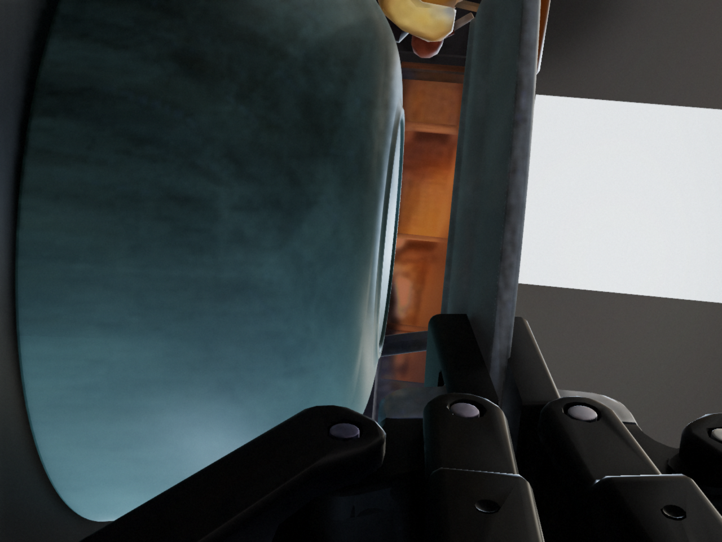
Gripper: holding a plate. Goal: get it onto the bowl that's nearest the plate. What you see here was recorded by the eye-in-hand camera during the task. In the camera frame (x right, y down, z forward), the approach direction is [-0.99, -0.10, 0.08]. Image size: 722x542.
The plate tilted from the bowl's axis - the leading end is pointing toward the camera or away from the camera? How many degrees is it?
1° away
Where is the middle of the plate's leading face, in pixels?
[447, 252]
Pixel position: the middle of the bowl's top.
[392, 234]
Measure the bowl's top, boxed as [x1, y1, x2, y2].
[377, 99, 405, 367]
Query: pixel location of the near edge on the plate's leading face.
[446, 254]
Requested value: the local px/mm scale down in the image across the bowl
3.5
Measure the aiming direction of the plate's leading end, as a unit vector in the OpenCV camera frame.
[-0.99, -0.10, 0.10]
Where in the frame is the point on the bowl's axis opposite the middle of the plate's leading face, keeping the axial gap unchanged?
[449, 239]
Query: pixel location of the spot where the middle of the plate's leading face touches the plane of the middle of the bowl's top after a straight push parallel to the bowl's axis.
[391, 247]
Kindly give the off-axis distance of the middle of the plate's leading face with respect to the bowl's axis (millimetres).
3.8
